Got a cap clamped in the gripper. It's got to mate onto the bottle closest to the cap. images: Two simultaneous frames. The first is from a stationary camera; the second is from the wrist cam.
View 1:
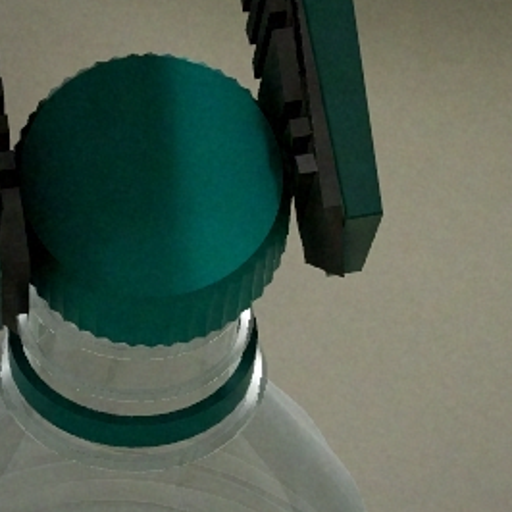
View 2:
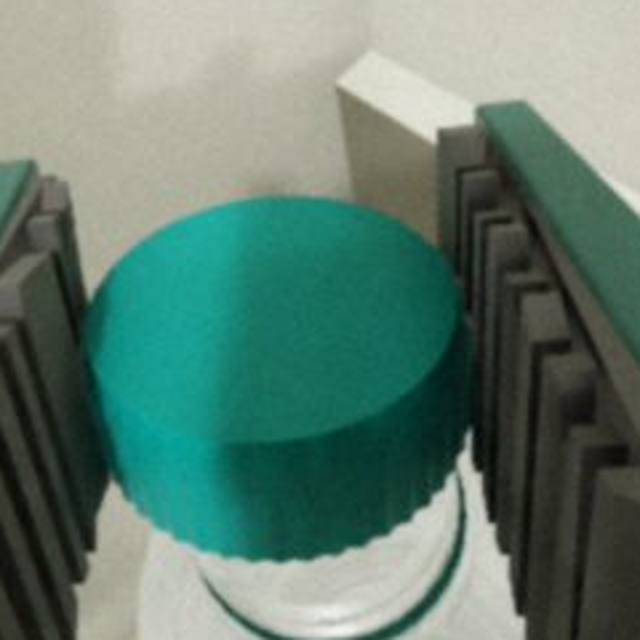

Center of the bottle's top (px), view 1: (137, 265)
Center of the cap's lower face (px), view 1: (149, 217)
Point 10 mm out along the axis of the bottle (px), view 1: (140, 205)
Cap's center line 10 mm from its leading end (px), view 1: (151, 181)
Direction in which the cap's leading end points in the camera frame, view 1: [-0.06, 0.38, 0.92]
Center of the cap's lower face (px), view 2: (279, 402)
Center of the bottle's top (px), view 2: (305, 470)
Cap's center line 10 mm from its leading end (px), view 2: (267, 318)
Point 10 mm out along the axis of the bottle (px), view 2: (289, 435)
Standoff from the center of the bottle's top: 10.9 mm
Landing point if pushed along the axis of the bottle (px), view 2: (297, 443)
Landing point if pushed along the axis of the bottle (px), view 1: (145, 282)

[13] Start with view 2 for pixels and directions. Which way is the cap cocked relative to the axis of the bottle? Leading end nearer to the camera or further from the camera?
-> Nearer

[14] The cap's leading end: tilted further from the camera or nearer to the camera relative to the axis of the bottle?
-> Nearer

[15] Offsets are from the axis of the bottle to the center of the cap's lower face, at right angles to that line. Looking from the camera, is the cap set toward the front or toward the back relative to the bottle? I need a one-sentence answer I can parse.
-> It is set toward the back.

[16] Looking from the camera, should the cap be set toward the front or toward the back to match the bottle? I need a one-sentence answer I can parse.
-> It should be set toward the front.

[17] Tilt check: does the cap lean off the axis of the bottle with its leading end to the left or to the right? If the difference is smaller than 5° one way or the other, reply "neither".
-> Left

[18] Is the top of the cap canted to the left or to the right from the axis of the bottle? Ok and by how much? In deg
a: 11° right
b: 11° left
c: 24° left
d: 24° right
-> a

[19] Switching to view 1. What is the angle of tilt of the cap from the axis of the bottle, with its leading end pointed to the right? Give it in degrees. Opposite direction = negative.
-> 0

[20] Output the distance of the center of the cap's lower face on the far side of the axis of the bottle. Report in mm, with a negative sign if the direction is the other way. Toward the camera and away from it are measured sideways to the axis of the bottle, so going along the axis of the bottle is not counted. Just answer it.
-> -2.6

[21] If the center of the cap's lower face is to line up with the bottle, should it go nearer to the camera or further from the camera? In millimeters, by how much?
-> 2.6 mm further
